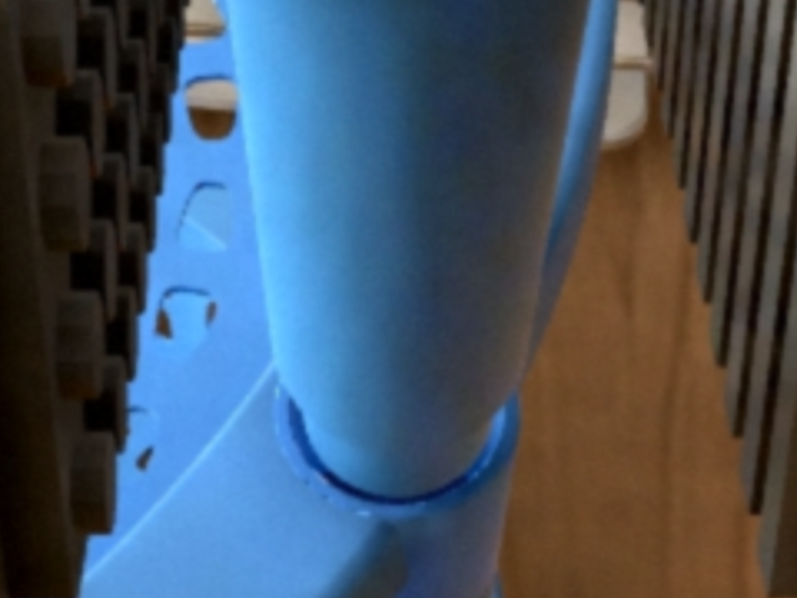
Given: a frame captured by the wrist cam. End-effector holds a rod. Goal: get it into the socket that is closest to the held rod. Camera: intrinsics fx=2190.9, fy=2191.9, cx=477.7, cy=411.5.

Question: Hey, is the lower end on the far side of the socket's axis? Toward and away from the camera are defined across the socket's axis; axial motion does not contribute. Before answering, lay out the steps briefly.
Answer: Lower end at (398, 408), socket at (396, 407)
Gap along the axis ≈ 3.1 mm
Pushed straight in, it lands at (398, 425)
Its miss has a component of 17.2 px towards the camera
Scale that way ≈ 9.61 px/mm
Offset = 17.2 / 9.61 = 1.8 mm
Answer: no
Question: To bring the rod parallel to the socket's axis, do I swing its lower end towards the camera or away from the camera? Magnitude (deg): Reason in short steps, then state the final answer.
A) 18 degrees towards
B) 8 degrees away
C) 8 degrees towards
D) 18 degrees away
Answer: Lower end at (398, 408)
50 mm back along its center line: (404, 162)
If it were straight, that would be at (406, 72)
The difference has a component of 85.8 px towards the camera
At about 11.75 px/mm, that's 85.8 / 11.75 = 7.3 mm
Its back end leans asin(7.3 / 50) = 8° that way, so its lower end points away from the camera
Answer: C
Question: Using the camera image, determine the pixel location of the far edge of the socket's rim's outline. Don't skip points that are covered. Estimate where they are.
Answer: (398, 316)
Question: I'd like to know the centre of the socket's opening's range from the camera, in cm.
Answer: 20.2 cm
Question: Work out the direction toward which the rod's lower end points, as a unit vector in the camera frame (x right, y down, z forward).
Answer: [-0.04, 0.34, 0.94]
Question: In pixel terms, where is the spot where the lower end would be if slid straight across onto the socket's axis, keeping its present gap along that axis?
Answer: (397, 391)
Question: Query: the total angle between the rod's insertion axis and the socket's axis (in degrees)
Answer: 8
